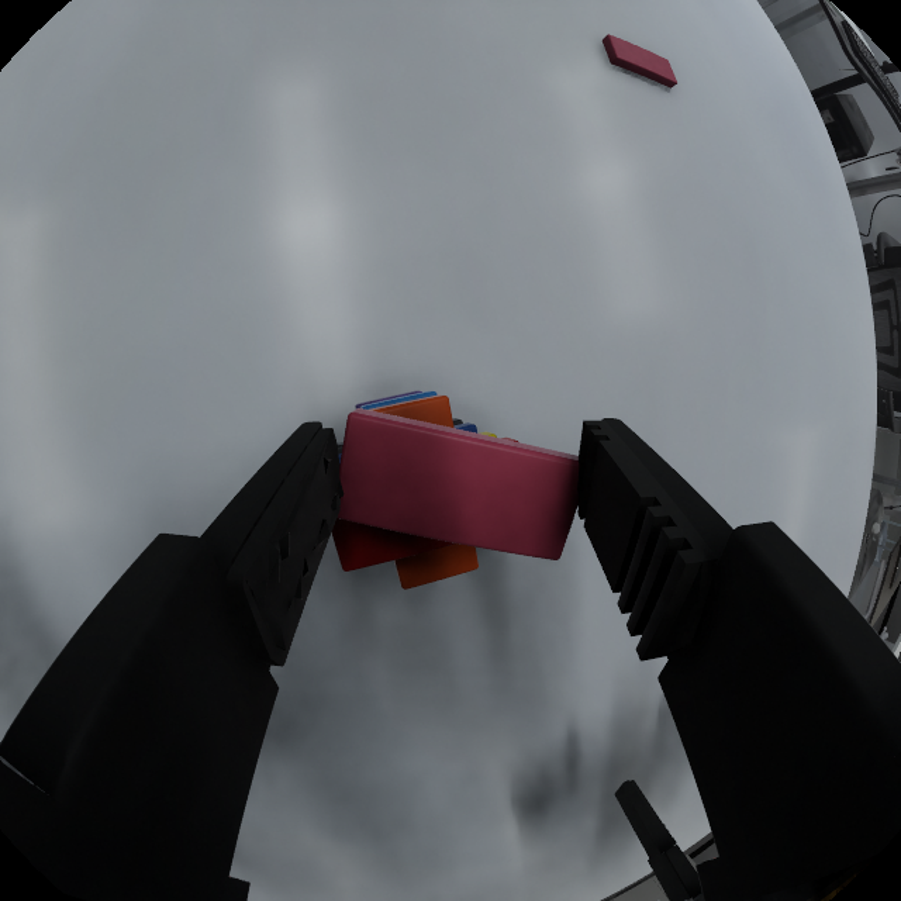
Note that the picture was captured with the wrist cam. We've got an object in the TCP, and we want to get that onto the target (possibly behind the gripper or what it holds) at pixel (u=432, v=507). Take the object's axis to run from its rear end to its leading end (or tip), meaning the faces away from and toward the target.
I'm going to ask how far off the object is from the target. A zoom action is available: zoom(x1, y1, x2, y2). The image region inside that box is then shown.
zoom(260, 280, 670, 690)
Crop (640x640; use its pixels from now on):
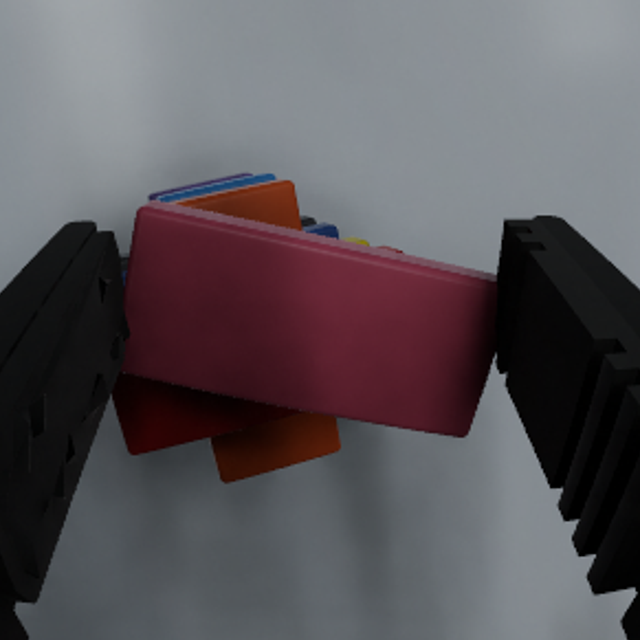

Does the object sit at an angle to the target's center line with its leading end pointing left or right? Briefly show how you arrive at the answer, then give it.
Leading end at (311, 314)
10 mm back along its center line: (313, 343)
If it were straight, that would be at (338, 336)
The difference has a component of 23.1 px left
At about 9.12 px/mm, that's 23.1 / 9.12 = 2.5 mm
Its rear end leans asin(2.5 / 10) = 14° that way, so its leading end points right
Answer: Right

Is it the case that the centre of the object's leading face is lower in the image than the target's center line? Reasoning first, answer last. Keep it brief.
Leading end at (311, 314), target at (268, 355)
Gap along the axis ≈ 7.6 mm
Pushed straight on, it lands at (294, 301)
Its miss has a component of 52.4 px up in the image
Scale that way ≈ 7.33 px/mm
Offset = 52.4 / 7.33 = 7.1 mm
Answer: No

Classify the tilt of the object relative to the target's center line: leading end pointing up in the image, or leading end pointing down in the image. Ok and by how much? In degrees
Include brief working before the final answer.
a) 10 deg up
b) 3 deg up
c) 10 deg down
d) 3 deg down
Leading end at (311, 314)
10 mm back along its center line: (313, 343)
If it were straight, that would be at (338, 336)
The difference has a component of 5.9 px down in the image
At about 9.16 px/mm, that's 5.9 / 9.16 = 0.6 mm
Its rear end leans asin(0.6 / 10) = 3° that way, so its leading end points up in the image
Answer: b

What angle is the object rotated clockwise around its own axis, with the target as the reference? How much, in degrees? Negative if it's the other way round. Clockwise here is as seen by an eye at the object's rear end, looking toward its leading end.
22

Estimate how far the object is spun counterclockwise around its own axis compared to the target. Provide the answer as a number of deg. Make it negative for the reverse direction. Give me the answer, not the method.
-22

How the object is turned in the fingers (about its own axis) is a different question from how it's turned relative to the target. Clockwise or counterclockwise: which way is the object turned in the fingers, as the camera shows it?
clockwise
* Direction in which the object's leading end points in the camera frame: [-0.01, -0.23, 0.97]
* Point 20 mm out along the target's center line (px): (312, 411)
